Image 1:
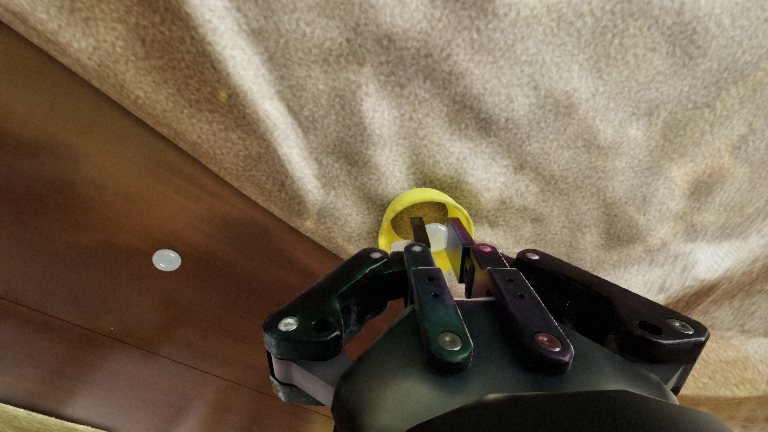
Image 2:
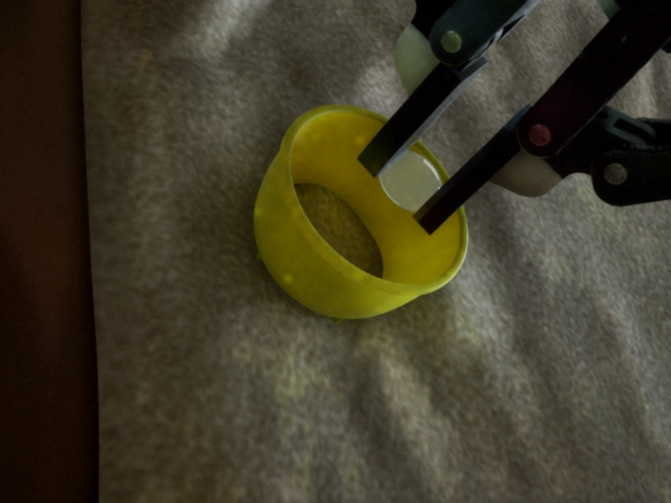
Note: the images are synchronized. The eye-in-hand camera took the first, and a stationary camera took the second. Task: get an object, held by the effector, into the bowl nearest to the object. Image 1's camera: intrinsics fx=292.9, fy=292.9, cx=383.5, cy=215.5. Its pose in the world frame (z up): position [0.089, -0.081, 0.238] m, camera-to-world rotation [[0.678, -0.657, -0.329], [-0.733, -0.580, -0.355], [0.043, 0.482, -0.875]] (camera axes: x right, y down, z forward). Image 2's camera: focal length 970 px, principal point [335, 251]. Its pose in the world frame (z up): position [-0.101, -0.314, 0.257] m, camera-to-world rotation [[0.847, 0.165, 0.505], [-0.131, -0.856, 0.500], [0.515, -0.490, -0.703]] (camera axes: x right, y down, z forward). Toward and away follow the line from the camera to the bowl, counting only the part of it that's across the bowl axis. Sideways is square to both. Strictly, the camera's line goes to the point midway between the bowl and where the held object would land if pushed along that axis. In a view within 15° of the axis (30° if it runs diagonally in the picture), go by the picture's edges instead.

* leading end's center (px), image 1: [433, 234]
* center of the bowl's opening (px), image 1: [426, 241]
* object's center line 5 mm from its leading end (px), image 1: [434, 239]
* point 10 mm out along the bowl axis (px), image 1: [429, 250]
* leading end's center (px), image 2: [404, 187]
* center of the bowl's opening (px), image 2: [380, 193]
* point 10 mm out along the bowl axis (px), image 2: [401, 172]
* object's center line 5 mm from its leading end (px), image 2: [414, 176]
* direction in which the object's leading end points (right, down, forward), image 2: [-0.48, 0.50, 0.72]
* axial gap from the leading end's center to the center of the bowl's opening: 2.5 mm
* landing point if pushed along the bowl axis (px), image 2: [399, 192]
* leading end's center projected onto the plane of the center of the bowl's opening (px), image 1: [432, 232]

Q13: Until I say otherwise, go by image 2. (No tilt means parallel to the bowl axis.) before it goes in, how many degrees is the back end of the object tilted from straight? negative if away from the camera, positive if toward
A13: +2°

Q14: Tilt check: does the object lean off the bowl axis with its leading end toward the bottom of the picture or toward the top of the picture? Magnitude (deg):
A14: down, 2°

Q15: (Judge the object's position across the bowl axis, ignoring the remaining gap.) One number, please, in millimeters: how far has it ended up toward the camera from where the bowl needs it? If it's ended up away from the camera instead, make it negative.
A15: -6.2 mm

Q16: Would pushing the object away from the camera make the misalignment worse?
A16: Yes
